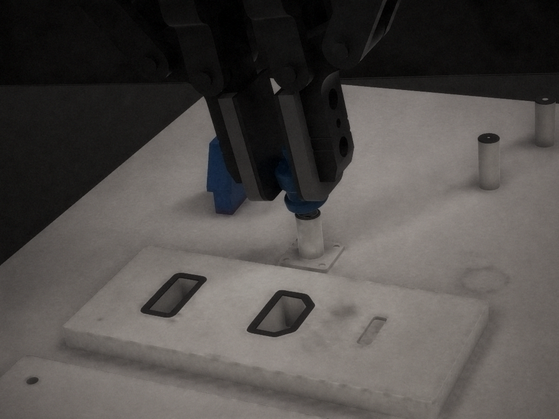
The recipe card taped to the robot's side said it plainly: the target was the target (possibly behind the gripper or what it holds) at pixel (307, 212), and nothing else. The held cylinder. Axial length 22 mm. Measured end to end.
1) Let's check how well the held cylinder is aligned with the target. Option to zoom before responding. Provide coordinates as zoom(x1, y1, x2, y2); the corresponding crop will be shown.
zoom(250, 140, 350, 240)
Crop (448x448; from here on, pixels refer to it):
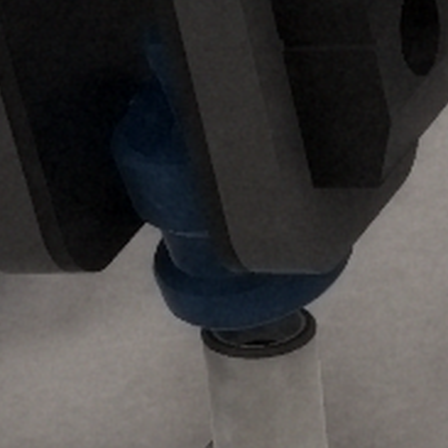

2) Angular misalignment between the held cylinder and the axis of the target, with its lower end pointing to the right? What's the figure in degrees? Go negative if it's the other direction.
13

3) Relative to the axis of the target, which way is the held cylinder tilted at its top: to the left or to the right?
left

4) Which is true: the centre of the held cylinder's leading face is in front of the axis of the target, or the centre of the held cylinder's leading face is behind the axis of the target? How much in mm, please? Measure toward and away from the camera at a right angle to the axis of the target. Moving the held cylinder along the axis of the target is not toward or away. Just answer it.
behind, 2.4 mm

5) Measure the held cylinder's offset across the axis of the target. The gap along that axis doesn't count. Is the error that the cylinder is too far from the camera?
Yes

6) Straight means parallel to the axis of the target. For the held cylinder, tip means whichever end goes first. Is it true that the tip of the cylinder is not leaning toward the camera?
Yes

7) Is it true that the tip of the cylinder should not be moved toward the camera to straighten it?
No
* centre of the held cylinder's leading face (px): (260, 270)
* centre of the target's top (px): (257, 324)
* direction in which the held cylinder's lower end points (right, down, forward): [0.32, 0.75, 0.58]
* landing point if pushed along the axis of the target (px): (264, 308)
